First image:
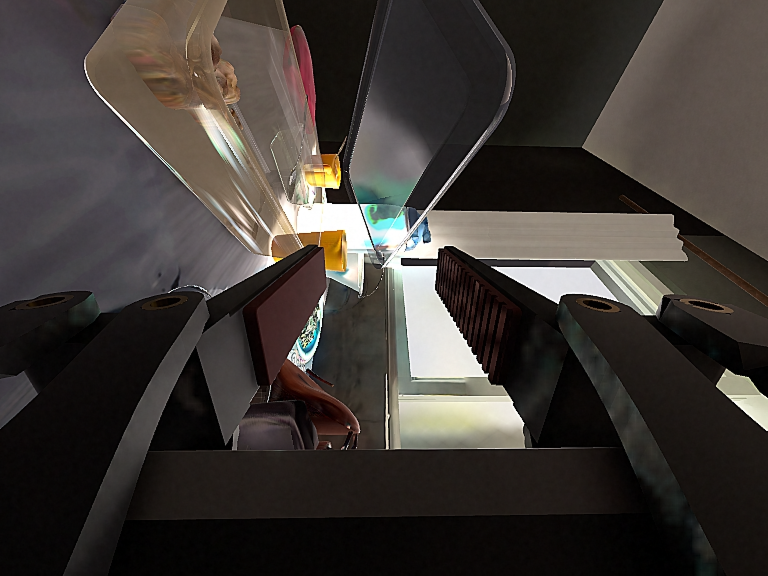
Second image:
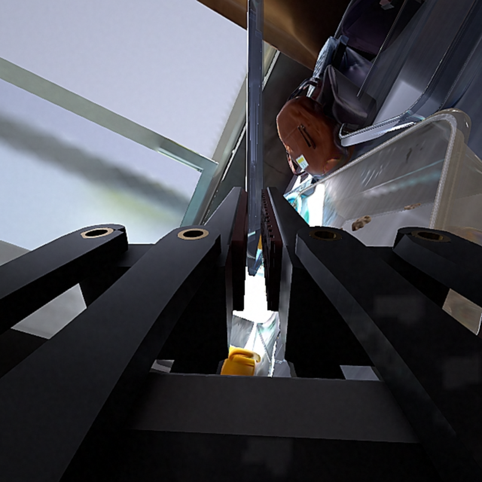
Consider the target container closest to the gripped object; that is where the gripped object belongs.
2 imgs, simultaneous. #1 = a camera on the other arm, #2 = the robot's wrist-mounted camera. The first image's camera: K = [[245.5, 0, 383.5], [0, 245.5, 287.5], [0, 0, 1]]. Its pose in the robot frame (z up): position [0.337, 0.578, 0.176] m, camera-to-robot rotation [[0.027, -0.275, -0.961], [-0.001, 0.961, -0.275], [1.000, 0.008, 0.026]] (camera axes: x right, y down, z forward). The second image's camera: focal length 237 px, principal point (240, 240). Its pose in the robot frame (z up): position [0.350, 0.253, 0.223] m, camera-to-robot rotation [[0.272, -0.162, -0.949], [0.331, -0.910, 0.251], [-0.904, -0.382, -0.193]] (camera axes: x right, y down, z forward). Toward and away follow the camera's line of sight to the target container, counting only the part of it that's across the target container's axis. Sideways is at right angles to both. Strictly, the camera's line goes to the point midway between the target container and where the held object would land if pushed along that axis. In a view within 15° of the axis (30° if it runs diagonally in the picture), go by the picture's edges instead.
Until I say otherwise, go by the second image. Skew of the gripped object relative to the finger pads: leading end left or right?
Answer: right

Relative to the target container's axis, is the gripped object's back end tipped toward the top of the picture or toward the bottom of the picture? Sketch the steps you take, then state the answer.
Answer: Leading end at (258, 185)
10 mm back along its center line: (248, 185)
If it were straight, that would be at (249, 181)
The difference has a component of 4.2 px toward the bottom of the picture
At about 1.0 px/mm, that's 4.2 / 1.0 = 4.2 mm
Its back end leans asin(4.2 / 10) = 25° that way, so its leading end points toward the top of the picture
Final answer: down

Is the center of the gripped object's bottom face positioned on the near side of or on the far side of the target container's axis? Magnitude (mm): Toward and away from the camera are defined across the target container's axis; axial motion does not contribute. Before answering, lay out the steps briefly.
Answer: The second image: leading end at (258, 185), target container at (323, 233)
The first image: leading end at (383, 149), target container at (297, 151)
Let g be the gap along the axis, d the offset away from the second image's camera, and s the offset downward in the second image
s ≈ -16.5 mm
In the second image it looks 78.9 mm out along the axis: 0.88 g + 0.47 d + 0.02 s = 78.9
In the first image it looks -3.2 mm across the axis (down is positive): 0.95 d - 0.32 s = -3.2
Solving: g = 94.8 mm, d = -8.9 mm
Final answer: near side, 8.9 mm

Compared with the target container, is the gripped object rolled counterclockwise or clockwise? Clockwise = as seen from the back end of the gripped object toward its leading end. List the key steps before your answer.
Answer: Across its leading end, its midline runs from (257, 272) to (258, 108)
Matched to the target container, that would run from (257, 273) to (258, 106)
So it's rolled about 3° counterclockwise
Final answer: counterclockwise

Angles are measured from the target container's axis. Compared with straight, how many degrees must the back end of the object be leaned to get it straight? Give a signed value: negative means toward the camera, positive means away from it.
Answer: -9°

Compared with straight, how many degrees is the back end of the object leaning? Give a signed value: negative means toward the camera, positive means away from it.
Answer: +9°

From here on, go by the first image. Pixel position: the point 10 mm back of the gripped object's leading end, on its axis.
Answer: (392, 149)

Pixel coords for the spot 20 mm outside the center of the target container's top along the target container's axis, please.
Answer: (315, 151)

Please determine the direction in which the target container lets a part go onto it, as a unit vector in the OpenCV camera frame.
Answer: [-1.00, -0.01, -0.03]

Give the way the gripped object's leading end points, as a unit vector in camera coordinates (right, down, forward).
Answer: [-0.89, 0.20, -0.41]

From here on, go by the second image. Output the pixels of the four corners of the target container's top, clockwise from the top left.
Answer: (295, 193), (472, 89), (409, 357), (260, 293)

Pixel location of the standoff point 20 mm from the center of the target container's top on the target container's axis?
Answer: (308, 226)

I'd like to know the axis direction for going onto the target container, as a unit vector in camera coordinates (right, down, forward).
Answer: [0.90, 0.38, 0.19]

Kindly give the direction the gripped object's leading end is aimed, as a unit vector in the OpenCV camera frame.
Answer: [1.00, 0.01, -0.05]

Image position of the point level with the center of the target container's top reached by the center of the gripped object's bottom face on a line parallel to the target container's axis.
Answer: (334, 221)

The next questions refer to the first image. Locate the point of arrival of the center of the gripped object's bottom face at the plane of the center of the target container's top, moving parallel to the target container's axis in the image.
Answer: (291, 147)
